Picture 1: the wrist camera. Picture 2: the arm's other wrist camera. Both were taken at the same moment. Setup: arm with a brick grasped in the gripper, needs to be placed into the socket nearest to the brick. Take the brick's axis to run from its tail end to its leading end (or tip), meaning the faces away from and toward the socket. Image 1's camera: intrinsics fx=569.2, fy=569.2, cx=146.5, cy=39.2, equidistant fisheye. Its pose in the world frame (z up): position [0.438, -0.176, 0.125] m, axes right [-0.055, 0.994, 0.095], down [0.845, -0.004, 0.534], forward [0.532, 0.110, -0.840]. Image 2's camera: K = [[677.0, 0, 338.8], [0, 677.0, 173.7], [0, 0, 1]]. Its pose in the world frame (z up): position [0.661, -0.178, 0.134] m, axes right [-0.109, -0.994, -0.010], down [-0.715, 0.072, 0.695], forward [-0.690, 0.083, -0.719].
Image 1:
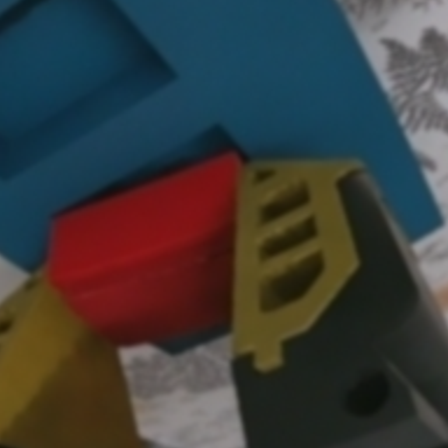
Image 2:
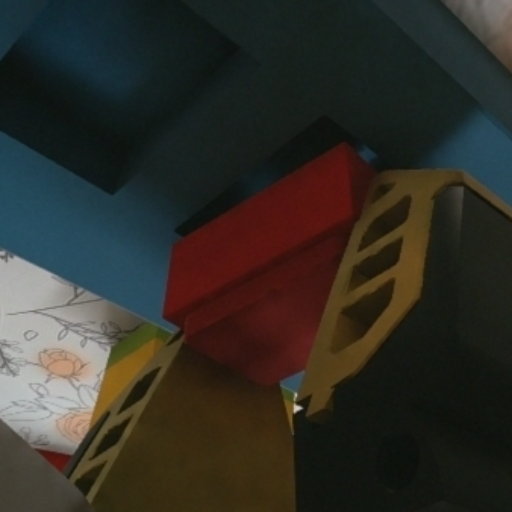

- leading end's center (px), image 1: (169, 225)
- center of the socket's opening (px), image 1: (168, 208)
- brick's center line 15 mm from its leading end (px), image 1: (172, 274)
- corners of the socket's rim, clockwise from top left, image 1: (49, 216), (218, 122), (282, 196), (128, 273)
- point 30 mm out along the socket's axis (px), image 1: (184, 308)
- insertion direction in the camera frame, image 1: [-0.09, -0.53, 0.84]
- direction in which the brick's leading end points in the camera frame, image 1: [-0.02, -0.52, 0.85]
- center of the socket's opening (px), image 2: (300, 216)
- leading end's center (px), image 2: (300, 233)
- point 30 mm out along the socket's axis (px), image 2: (292, 329)
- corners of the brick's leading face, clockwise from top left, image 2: (171, 244), (344, 140), (429, 222), (265, 306)
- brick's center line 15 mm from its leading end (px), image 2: (302, 289)
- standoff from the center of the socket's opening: 5.4 mm
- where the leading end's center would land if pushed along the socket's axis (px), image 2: (301, 215)
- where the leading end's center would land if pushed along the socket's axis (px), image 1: (166, 209)
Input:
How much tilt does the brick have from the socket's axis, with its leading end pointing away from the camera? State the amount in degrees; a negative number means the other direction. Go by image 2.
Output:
0
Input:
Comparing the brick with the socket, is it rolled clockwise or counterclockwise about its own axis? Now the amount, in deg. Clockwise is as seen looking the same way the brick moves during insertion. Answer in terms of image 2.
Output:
8° clockwise
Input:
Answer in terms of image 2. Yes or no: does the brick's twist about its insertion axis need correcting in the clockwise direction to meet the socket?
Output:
No
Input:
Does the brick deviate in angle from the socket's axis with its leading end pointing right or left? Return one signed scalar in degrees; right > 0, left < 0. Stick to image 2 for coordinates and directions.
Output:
-4
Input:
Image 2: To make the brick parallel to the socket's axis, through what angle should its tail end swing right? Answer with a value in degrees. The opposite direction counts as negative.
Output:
-4
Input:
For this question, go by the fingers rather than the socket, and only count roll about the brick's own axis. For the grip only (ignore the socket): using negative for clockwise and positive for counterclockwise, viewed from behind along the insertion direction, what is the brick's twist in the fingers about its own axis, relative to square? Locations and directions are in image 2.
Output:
-8°
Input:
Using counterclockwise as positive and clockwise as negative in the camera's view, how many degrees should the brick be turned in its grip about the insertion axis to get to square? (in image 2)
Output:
+8°
